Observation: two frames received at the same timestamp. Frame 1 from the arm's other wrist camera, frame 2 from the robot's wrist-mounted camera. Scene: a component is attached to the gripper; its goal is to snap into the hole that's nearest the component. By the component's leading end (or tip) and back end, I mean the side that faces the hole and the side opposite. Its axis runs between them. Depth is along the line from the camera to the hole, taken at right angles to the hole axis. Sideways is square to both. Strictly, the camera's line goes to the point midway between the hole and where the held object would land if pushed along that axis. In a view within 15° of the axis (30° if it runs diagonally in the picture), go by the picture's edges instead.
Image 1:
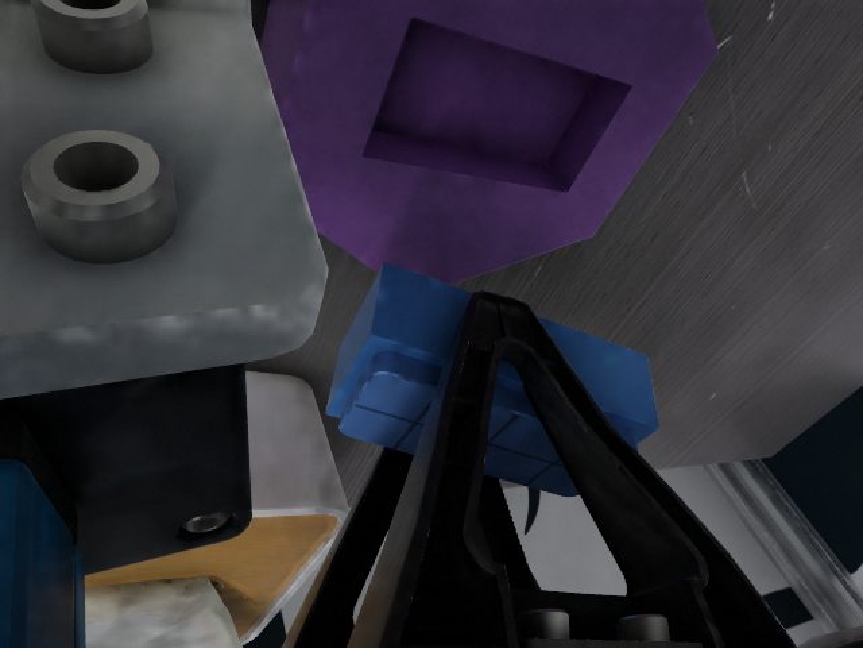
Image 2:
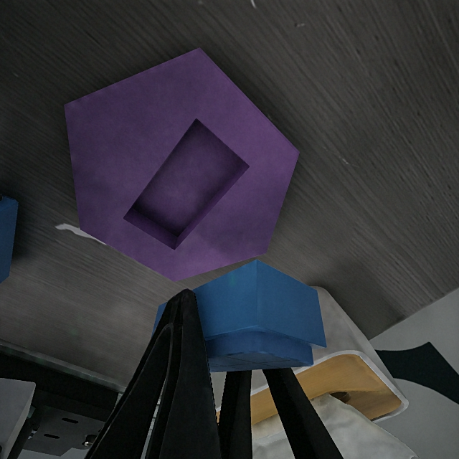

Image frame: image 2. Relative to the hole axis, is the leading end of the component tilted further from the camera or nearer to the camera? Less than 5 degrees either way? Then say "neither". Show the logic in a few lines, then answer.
If it were straight, the component would be seen about 46° from end-on
It's seen about 70° from end-on
Its back end leans 70 - 46 = 24° further from the camera, so its leading end points nearer to the camera
=> Nearer

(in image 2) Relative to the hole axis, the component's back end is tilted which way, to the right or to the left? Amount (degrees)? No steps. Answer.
4 degrees left

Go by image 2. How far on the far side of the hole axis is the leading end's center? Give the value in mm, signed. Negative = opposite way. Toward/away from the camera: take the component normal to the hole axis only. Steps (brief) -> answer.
Image 2: leading end at (228, 298), hole at (183, 193)
Image 1: leading end at (490, 350), hole at (502, 119)
Let g be the gap along the axis, d the offset away from image 2's camera, and s the offset to the right in image 2
s ≈ 23.4 mm
In image 2 it looks 36.3 mm out along the axis: 0.38 g + 0.9 d - 0.23 s = 36.3
In image 1 it looks 37.9 mm out along the axis: 0.64 g - 0.33 d + 0.69 s = 37.9
Solving: g = 47.5 mm, d = 26.2 mm
=> +26.2
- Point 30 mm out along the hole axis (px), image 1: (557, 189)
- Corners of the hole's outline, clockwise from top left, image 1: (411, 16), (633, 85), (567, 192), (361, 156)
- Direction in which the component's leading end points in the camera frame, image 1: [0.09, -0.76, 0.64]
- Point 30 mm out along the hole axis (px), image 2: (176, 219)
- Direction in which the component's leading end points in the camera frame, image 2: [0.06, -0.80, 0.60]
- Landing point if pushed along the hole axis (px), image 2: (223, 238)
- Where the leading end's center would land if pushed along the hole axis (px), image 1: (424, 224)
